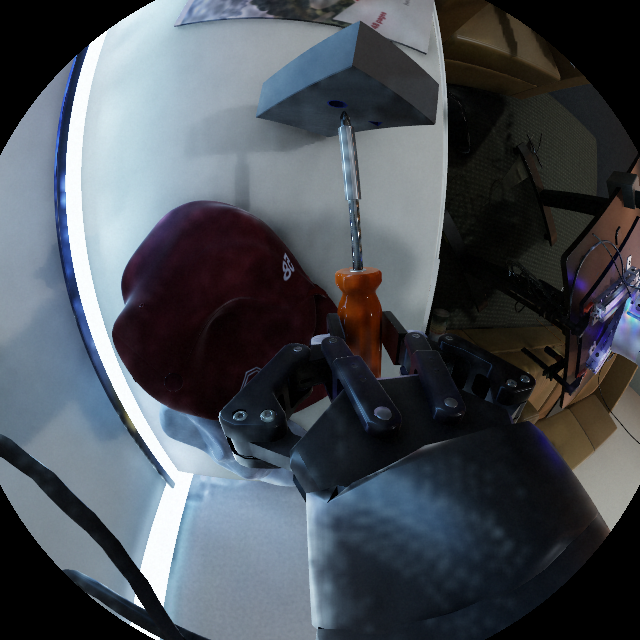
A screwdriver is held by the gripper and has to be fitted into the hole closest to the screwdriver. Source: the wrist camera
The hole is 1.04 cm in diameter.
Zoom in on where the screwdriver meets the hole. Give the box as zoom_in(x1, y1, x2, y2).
zoom_in(290, 70, 390, 170)
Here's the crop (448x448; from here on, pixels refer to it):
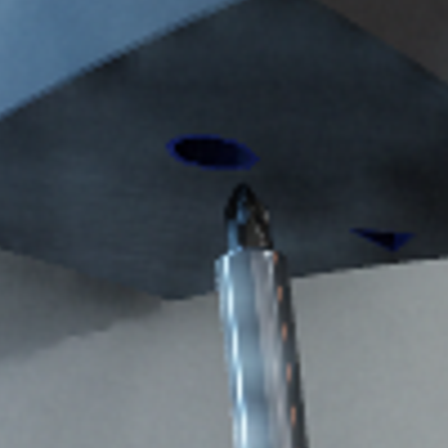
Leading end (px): x=242, y=184
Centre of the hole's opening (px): x=212, y=153
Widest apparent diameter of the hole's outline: 76 px
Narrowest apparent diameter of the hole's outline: 28 px
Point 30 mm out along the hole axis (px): x=180, y=340
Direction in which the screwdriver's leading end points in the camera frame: [-0.09, -0.92, -0.37]
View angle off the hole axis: 65.1°
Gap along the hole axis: 4 mm
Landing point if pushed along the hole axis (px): x=246, y=162
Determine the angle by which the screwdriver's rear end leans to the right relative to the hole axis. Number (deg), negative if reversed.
13.6
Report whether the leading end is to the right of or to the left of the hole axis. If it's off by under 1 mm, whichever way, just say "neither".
Right
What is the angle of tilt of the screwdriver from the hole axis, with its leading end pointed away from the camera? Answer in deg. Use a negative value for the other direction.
3.1
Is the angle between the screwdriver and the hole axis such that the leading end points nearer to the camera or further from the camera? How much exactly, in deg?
3.1° further
